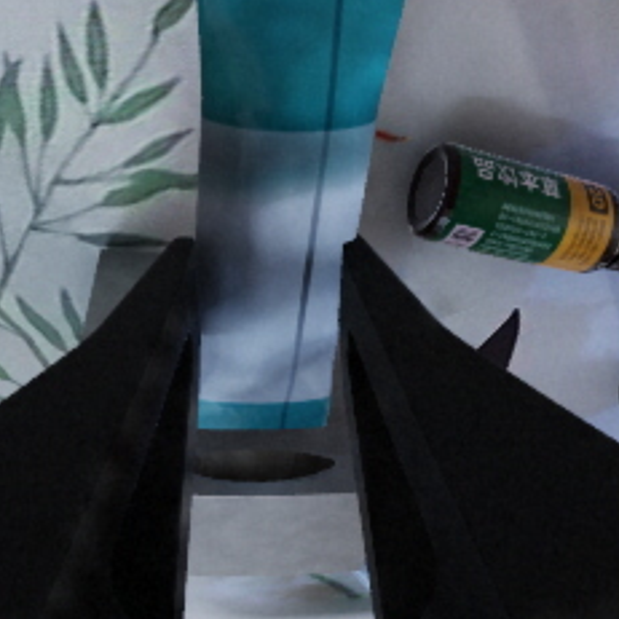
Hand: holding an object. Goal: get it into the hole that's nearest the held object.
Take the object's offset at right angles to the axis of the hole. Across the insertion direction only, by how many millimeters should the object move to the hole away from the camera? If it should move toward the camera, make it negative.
-3 mm

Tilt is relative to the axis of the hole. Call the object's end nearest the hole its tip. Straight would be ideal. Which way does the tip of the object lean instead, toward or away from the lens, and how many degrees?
Away from the lens, 5°

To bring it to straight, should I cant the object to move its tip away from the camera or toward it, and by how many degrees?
Tip toward the camera, 5°

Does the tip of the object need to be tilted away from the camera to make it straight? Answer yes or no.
no
